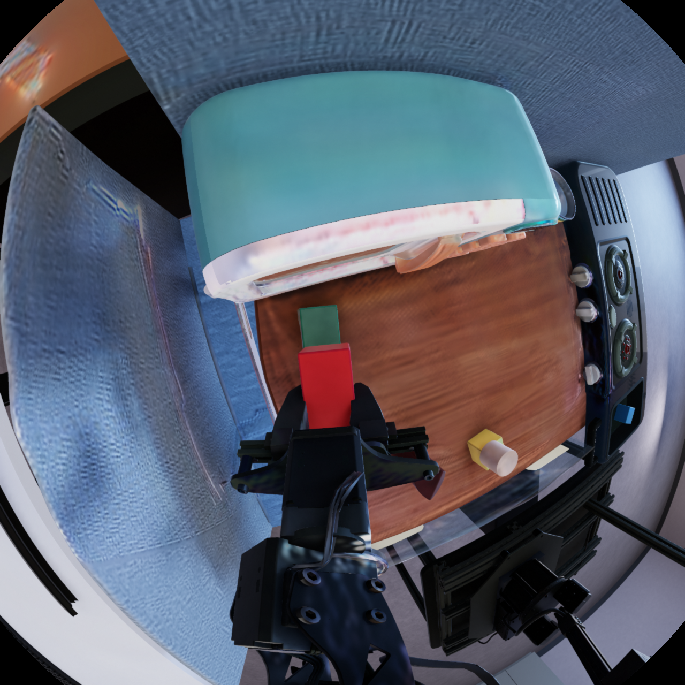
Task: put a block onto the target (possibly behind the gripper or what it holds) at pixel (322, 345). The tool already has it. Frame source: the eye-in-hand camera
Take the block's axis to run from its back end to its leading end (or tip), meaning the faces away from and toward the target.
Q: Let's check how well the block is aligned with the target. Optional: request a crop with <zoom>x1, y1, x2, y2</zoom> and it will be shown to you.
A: <zoom>170, 240, 440, 510</zoom>
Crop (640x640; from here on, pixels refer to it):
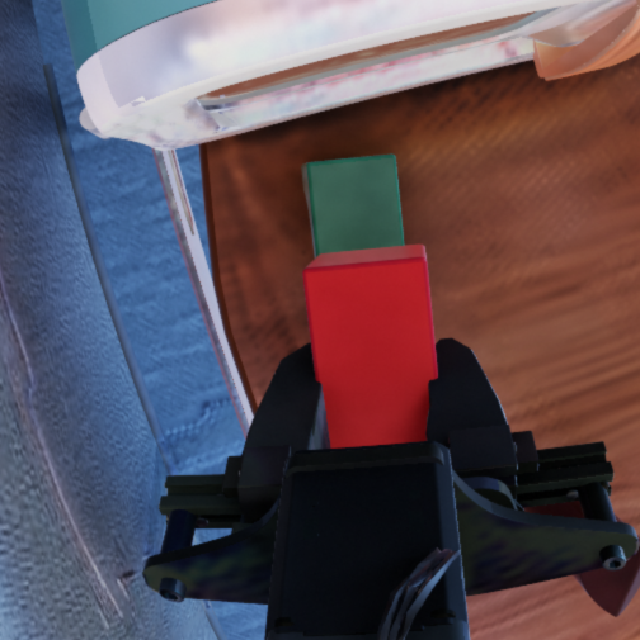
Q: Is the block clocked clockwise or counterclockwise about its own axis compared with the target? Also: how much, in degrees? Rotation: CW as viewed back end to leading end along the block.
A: 0 degrees
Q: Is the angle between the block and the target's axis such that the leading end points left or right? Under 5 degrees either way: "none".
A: Right
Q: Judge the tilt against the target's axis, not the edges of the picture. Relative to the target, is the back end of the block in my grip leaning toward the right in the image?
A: No
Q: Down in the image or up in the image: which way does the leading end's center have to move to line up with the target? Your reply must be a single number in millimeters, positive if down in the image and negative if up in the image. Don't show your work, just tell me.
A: -25.5
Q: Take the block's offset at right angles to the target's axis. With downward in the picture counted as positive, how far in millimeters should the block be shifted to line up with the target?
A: -25.5 mm
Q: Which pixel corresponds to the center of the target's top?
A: (361, 250)
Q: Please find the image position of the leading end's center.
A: (382, 353)
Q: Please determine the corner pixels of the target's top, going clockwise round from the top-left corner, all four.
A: (305, 161), (396, 152), (414, 334), (326, 347)
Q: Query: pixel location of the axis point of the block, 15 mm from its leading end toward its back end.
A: (379, 368)
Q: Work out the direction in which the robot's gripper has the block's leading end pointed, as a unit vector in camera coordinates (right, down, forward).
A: [0.00, -0.11, 0.99]
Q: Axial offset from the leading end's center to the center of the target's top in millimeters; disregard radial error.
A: Can't tell exactly when looking along the axis: about 24 to 49 mm. A look from the side would settle it.
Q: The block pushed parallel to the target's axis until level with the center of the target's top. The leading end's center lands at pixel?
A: (361, 326)
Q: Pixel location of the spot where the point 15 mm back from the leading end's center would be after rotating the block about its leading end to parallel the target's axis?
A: (392, 367)
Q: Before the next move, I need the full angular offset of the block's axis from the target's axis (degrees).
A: 12
